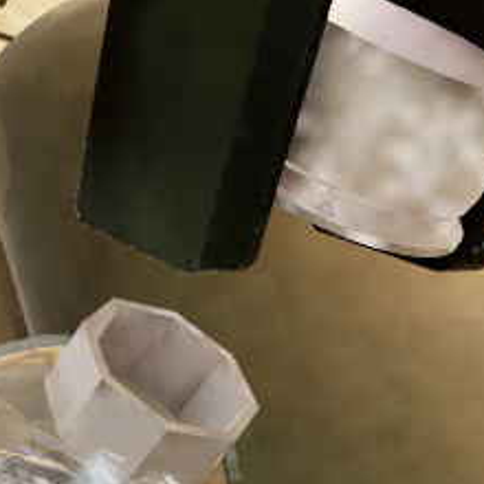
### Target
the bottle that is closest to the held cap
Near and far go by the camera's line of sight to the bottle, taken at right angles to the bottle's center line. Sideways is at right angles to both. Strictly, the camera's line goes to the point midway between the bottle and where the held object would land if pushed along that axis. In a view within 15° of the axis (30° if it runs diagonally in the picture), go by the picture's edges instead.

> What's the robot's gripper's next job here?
Swing the held cap's upper end 6 degrees to the right, pivoting on its leading end. Move the held cap 1 mm nearer to the camera. Then push it straight on.
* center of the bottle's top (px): x=171, y=366
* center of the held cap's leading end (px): x=317, y=174
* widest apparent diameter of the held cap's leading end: 304 px
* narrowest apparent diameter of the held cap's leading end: 90 px
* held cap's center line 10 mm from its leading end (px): x=379, y=76
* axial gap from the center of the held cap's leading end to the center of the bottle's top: 27 mm
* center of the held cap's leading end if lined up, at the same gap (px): x=316, y=176
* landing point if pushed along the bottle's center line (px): x=173, y=363
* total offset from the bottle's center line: 1 mm
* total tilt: 6 degrees
